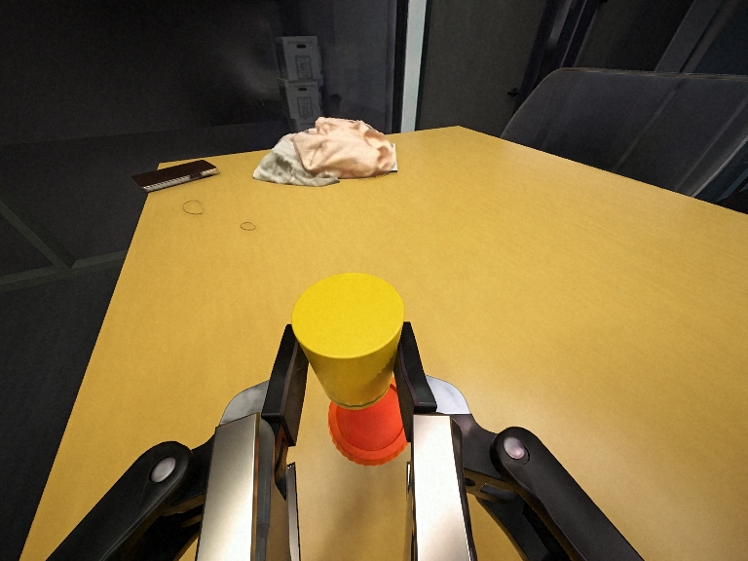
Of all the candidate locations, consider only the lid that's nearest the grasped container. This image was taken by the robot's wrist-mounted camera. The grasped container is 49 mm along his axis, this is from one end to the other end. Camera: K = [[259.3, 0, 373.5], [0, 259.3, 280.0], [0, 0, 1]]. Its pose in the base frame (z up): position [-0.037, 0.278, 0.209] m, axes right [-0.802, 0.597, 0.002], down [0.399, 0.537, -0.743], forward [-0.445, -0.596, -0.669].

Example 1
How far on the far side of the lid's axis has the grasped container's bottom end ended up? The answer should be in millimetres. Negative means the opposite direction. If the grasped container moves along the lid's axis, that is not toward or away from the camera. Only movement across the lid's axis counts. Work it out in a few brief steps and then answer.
Bottom at (356, 374), lid at (371, 409)
Gap along the axis ≈ 30.9 mm
Pushed straight in, it lands at (359, 401)
Its miss has a component of 9.7 px further from the camera
Scale that way ≈ 1.8 px/mm
Offset = 9.7 / 1.8 = 5.4 mm
Final answer: 5.4
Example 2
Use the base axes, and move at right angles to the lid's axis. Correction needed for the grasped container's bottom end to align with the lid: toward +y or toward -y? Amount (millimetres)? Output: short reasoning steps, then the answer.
Move to the right ≈ 6.5 mm, along [-0.85, 0.53, 0.00]
Move further from the camera ≈ -5.4 mm, along [-0.53, -0.85, 0.00]
y: 6.5 × 0.53 + -5.4 × -0.85 = 8.0 mm
Final answer: +y, 8.0 mm
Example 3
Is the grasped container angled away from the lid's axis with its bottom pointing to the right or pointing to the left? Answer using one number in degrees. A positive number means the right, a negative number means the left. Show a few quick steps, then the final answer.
Bottom at (356, 374)
30 mm back along its center line: (352, 338)
If it were straight, that would be at (353, 338)
The difference has a component of 1.6 px to the left
At about 2.38 px/mm, that's 1.6 / 2.38 = 0.7 mm
Its top leans asin(0.7 / 30) = 1° that way, so its bottom points to the right
Final answer: 1
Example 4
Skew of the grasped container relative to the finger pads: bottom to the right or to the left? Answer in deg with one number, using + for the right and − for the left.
3
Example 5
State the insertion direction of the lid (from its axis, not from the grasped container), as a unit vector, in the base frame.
[0.00, 0.00, -1.00]
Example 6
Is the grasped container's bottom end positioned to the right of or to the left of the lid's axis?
left
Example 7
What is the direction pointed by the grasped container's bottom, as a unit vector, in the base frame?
[-0.02, 0.02, -1.00]
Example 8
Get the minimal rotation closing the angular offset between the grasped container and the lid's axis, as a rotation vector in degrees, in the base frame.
[-1, -1, 0]
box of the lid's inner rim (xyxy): [336, 377, 405, 449]
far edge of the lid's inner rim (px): (368, 377)
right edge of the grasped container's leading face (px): (391, 371)
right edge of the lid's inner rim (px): (405, 407)
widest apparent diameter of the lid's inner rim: 73 px
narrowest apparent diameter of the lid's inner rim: 69 px
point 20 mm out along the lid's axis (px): (370, 393)
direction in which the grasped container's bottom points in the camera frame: [0.02, 0.74, 0.67]
